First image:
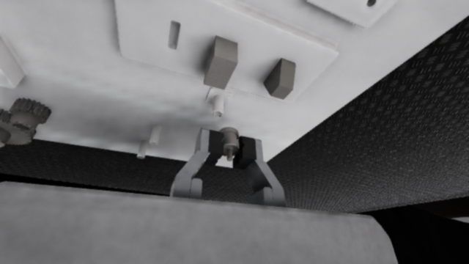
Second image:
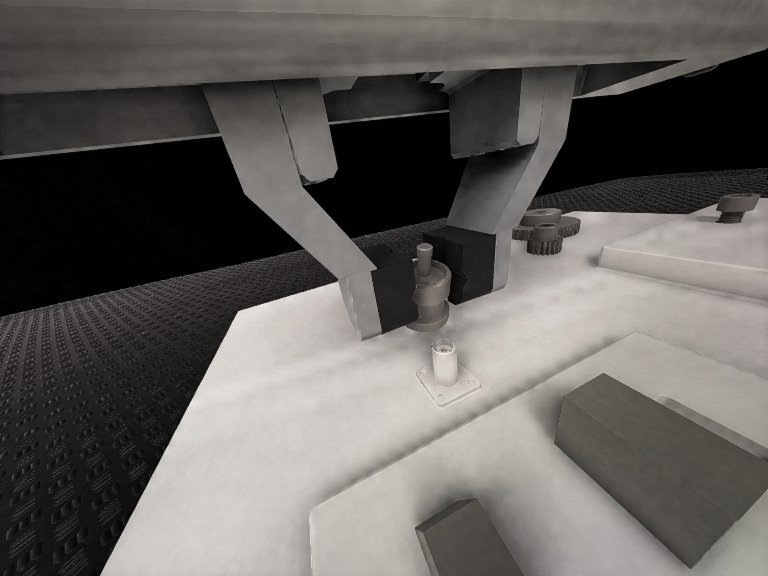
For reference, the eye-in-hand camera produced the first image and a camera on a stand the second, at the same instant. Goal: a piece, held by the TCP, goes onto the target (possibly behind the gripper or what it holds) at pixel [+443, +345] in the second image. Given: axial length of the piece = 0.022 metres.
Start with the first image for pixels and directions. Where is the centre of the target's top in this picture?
(217, 113)
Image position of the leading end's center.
(228, 134)
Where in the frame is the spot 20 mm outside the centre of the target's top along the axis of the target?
(216, 137)
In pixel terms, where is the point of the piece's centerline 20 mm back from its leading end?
(229, 157)
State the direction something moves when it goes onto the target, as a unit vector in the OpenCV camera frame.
[0.00, -0.86, 0.51]
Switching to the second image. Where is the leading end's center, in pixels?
(422, 314)
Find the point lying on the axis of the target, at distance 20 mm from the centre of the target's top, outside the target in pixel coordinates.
(439, 294)
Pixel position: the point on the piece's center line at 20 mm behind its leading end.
(424, 254)
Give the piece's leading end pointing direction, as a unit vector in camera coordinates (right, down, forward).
[0.08, 0.80, 0.60]
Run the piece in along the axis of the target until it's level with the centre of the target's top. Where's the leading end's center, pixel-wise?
(428, 358)
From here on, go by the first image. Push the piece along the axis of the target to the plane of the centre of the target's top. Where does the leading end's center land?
(228, 114)
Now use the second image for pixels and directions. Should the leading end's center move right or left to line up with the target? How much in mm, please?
Right, 5.4 mm
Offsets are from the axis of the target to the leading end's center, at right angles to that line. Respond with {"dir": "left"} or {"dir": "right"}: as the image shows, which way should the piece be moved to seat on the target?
{"dir": "right"}
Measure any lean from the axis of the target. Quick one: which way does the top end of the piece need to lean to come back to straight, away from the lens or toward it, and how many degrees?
Away from the lens, 12°
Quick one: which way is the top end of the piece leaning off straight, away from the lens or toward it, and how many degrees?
Toward the lens, 12°
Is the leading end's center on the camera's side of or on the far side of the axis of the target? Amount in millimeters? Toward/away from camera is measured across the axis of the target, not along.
Camera's side, 6.1 mm
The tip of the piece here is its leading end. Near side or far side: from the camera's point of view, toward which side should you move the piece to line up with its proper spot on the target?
Far side
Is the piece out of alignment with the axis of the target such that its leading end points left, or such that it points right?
Left
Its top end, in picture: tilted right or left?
right
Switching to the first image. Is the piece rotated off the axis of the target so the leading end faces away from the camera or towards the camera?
Away
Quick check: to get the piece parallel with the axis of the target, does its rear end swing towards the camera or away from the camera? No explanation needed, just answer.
Away
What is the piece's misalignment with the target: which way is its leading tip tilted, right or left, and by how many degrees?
Left, 4 degrees
